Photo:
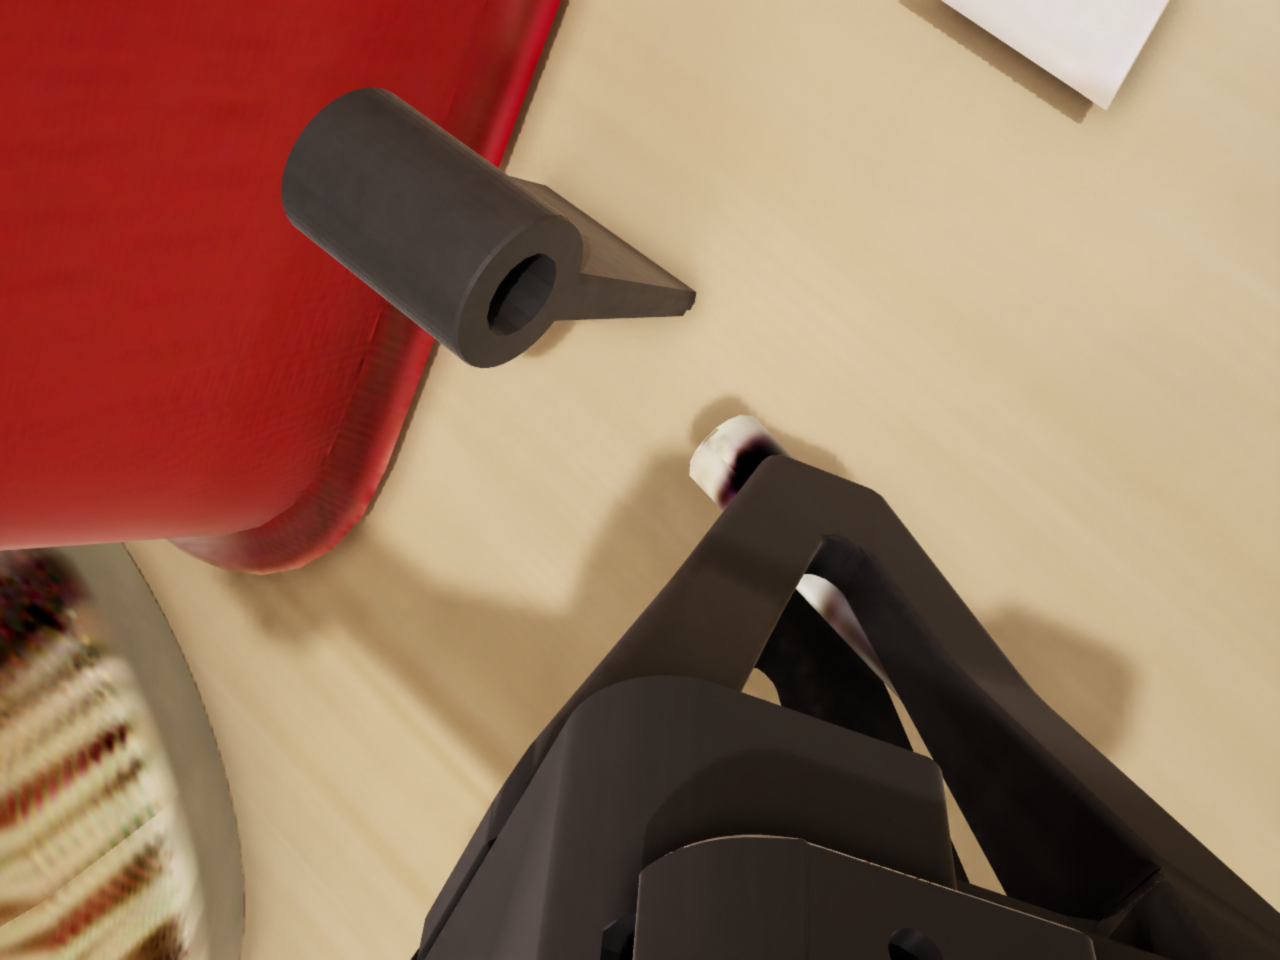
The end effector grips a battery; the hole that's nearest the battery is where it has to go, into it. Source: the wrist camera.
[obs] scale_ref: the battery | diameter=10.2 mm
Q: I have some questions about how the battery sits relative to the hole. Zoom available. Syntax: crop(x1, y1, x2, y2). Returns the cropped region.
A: crop(400, 140, 840, 580)
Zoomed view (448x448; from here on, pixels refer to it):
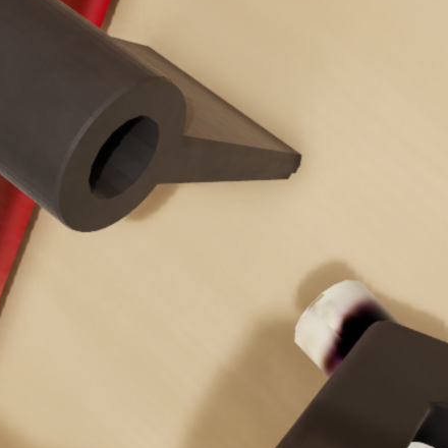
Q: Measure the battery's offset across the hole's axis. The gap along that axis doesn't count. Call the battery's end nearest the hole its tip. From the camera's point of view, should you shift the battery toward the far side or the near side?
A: The near side
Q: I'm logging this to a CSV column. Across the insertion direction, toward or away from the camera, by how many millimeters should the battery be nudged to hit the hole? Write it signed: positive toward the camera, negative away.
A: 2.0
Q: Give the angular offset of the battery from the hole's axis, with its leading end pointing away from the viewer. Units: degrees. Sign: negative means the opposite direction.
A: 2.5
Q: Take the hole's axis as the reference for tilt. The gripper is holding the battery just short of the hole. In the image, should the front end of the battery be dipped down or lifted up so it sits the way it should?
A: down
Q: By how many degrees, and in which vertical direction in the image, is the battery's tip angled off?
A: 8.3° up
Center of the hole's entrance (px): (124, 158)
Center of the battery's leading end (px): (320, 304)
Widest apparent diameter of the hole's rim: 98 px
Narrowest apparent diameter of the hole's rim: 49 px
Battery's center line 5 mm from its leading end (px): (348, 333)
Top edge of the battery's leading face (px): (352, 273)
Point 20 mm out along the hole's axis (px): (243, 247)
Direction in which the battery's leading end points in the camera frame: [-0.62, -0.68, 0.39]
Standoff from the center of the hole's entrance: 31.4 mm
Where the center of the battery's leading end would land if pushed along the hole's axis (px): (131, 162)
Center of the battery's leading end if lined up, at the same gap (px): (315, 302)
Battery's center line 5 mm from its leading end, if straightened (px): (353, 329)
